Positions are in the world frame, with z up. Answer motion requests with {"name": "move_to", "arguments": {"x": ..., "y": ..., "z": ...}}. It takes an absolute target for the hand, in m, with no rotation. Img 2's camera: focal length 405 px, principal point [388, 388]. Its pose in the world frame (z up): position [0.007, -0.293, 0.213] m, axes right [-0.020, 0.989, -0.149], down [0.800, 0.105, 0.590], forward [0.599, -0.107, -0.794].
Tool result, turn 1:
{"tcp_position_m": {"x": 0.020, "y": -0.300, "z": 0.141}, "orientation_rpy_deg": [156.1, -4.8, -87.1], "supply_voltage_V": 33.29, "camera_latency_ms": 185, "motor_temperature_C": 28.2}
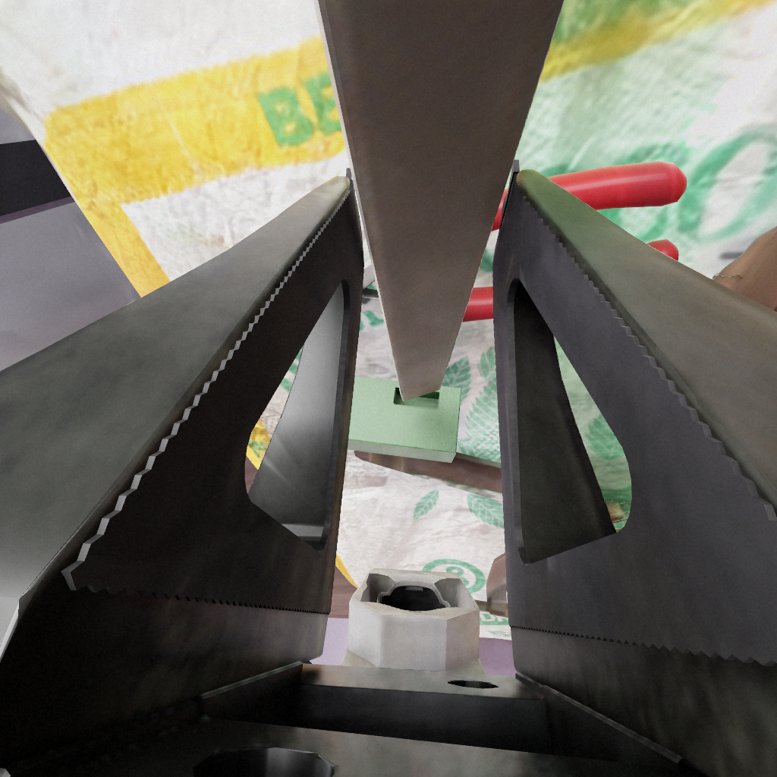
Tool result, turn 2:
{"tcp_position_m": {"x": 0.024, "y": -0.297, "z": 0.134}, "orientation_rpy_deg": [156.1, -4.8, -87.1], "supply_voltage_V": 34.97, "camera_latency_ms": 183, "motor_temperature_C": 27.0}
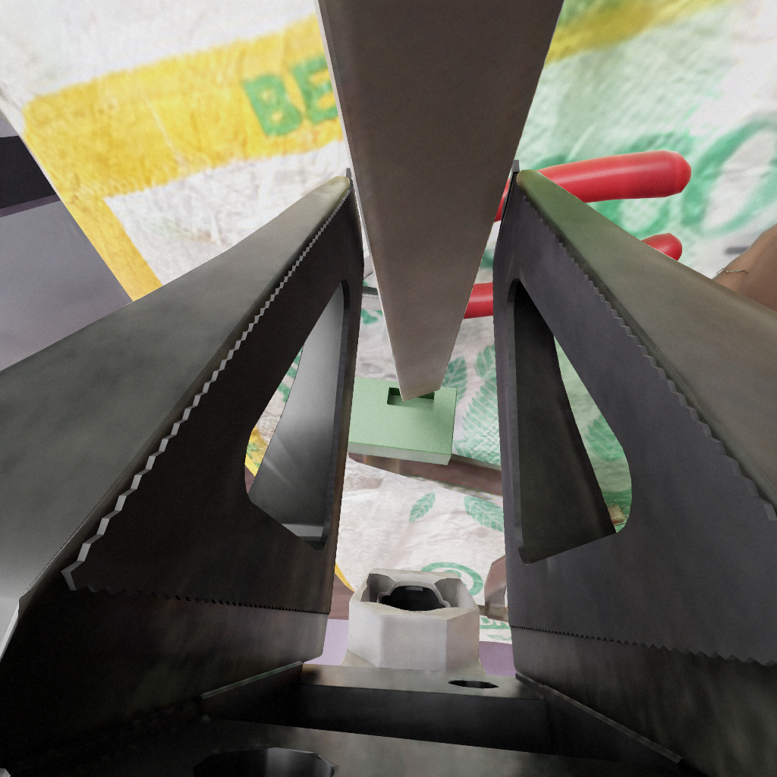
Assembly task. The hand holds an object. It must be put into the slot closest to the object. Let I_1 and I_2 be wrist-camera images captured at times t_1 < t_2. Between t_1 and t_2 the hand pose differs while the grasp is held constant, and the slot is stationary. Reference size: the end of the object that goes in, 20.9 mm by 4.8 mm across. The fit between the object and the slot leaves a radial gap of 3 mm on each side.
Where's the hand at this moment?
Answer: {"x": 0.024, "y": -0.297, "z": 0.134}

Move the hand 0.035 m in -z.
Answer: {"name": "move_to", "arguments": {"x": 0.024, "y": -0.297, "z": 0.099}}

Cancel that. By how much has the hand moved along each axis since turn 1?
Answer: {"x": 0.004, "y": 0.003, "z": -0.007}

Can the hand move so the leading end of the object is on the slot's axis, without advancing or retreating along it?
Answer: {"name": "move_to", "arguments": {"x": 0.022, "y": -0.303, "z": 0.131}}
